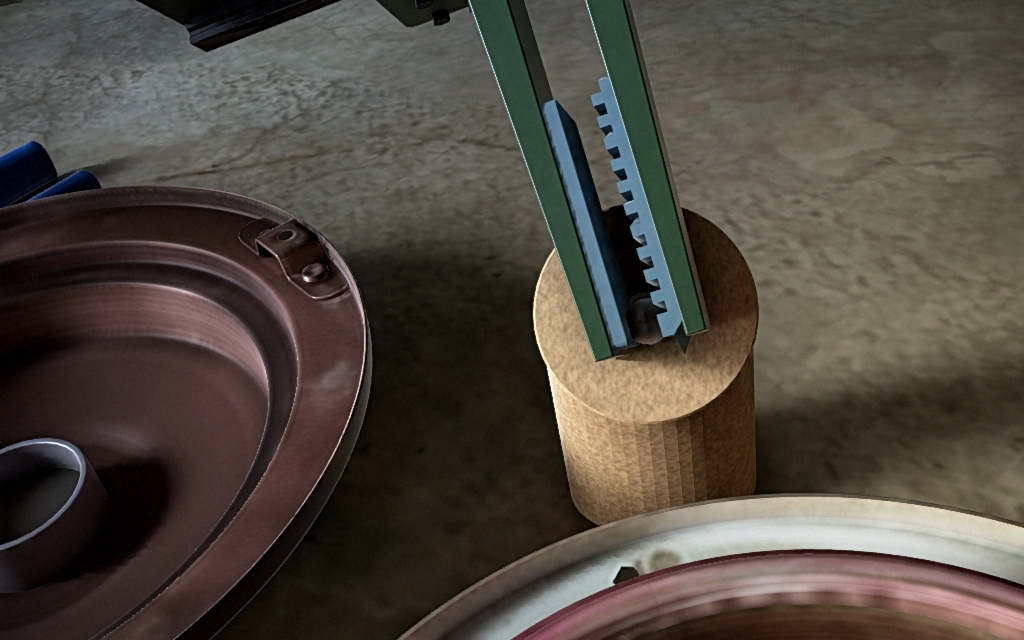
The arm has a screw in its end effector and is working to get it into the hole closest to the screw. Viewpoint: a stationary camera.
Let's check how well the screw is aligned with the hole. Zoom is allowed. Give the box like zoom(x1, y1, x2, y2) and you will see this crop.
zoom(580, 260, 710, 390)
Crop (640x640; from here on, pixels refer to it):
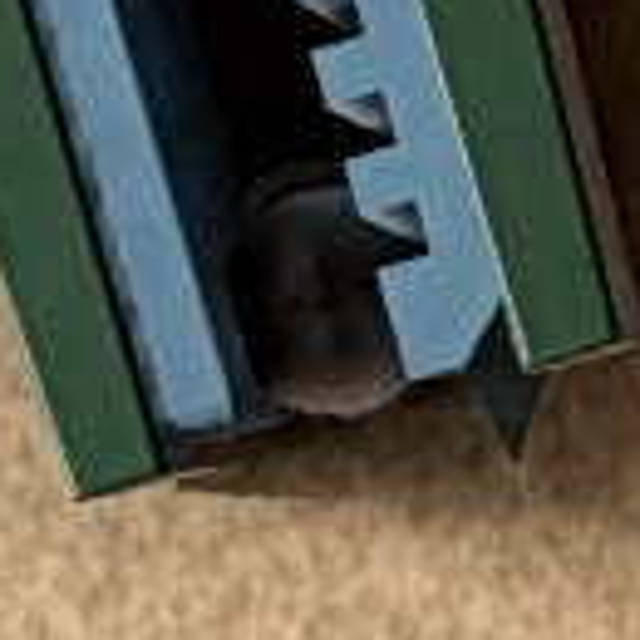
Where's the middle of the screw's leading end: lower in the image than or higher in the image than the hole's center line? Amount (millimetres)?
Lower, 4.6 mm
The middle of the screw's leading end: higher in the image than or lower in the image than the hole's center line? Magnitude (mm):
Lower, 4.6 mm
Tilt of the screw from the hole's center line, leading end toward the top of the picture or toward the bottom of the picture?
Down
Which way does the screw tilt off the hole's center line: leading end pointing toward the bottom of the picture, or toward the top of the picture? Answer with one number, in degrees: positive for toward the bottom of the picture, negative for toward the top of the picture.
4
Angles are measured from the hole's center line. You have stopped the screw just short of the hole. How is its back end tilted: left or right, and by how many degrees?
Left, 3°
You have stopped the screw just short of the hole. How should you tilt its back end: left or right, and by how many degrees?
Right, 3°
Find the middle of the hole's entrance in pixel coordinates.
[317, 253]
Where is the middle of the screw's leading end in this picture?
[352, 360]
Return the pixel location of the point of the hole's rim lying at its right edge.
[415, 251]
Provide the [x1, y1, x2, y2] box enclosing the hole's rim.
[221, 158, 413, 348]
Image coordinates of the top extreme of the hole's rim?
[316, 156]
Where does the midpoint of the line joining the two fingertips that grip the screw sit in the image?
[367, 393]
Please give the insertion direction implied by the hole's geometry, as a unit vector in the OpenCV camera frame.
[0.13, 0.10, 0.99]
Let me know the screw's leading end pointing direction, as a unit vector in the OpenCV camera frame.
[0.18, 0.17, 0.97]
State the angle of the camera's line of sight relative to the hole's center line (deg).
6°
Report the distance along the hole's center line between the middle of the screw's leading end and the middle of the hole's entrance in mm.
Can't tell exactly when looking along the axis: probably 0 to 9 mm. A look from the side would help.
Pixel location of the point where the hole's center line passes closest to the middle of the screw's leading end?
[316, 245]
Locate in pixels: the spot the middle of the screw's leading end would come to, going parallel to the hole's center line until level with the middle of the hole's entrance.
[352, 366]
